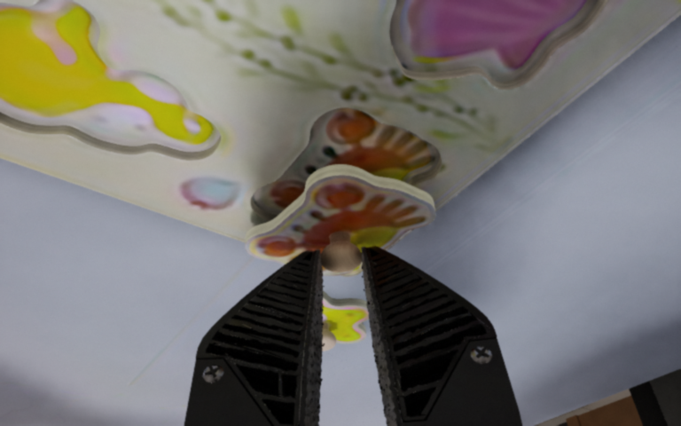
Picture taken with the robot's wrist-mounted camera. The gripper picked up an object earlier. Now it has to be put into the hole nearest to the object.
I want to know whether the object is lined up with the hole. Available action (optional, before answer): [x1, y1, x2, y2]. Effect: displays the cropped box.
[160, 0, 520, 360]
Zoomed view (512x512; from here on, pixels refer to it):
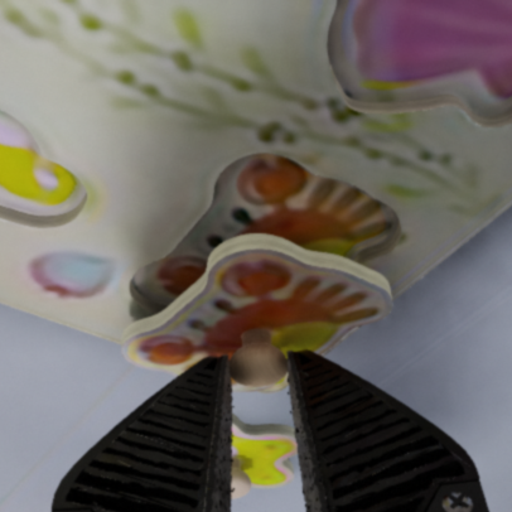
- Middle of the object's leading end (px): x=250, y=317
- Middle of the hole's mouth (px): x=259, y=263
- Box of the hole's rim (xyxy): [131, 155, 399, 347]
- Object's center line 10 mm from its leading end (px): x=252, y=356
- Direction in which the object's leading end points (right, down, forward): [-0.05, -0.85, 0.52]
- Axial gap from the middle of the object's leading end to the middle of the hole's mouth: 10 mm
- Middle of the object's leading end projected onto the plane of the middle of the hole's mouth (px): x=248, y=284
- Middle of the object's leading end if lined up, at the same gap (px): x=261, y=296
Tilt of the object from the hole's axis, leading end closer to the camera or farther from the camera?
Closer
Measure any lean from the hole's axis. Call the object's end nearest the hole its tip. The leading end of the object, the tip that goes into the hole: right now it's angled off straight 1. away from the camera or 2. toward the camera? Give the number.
2
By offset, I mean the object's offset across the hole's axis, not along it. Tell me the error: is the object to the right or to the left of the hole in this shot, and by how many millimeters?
To the left, 3 millimeters
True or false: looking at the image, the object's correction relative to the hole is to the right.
True
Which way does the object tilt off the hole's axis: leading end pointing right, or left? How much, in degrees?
Left, 0.3°
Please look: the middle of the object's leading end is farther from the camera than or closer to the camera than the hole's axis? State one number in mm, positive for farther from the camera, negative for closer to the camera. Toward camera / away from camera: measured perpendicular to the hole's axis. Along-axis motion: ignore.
7
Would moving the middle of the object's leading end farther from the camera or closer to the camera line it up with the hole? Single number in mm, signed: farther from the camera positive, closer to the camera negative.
-7
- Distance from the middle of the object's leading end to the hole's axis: 8 mm
